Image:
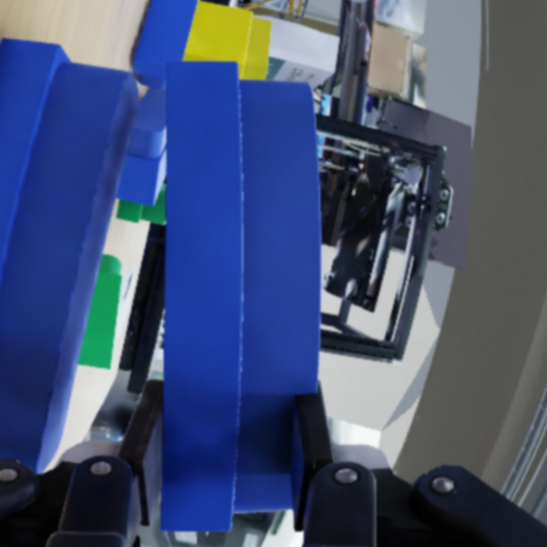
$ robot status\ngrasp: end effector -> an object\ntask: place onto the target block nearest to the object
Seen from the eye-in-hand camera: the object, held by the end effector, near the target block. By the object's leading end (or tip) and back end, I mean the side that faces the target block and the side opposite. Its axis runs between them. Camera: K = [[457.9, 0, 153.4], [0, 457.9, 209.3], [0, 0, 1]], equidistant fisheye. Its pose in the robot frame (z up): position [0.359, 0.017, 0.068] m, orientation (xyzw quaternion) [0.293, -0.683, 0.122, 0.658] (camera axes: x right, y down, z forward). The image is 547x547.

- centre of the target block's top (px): (87,281)
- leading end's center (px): (166,301)
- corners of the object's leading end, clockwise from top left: (166,59), (170,100), (165,483), (160,532)
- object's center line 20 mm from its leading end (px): (238,301)
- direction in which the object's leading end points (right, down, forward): [-1.00, 0.00, 0.07]
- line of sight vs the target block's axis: 78°
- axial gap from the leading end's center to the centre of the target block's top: 23.6 mm
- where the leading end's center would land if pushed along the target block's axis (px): (84,280)
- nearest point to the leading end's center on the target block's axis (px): (166,301)
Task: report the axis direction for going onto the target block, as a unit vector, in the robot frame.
[0.00, 0.00, -1.00]
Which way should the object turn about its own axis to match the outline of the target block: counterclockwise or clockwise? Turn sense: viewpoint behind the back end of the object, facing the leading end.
counterclockwise
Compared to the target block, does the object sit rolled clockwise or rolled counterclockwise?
clockwise
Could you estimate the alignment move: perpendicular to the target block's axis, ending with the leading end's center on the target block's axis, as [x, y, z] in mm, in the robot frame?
[-2.9, -1.1, 0.0]
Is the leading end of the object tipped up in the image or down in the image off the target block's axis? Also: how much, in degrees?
13° down
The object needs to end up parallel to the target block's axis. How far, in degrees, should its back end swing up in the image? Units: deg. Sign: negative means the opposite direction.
-13
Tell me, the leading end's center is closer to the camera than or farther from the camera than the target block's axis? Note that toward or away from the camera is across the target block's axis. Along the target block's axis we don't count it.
closer
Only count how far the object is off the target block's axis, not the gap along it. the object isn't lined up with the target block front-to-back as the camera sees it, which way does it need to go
back, away from the camera
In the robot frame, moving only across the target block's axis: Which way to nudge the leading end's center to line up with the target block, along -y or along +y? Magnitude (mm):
1.1 mm -y
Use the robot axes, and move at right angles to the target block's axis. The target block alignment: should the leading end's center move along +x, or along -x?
-x
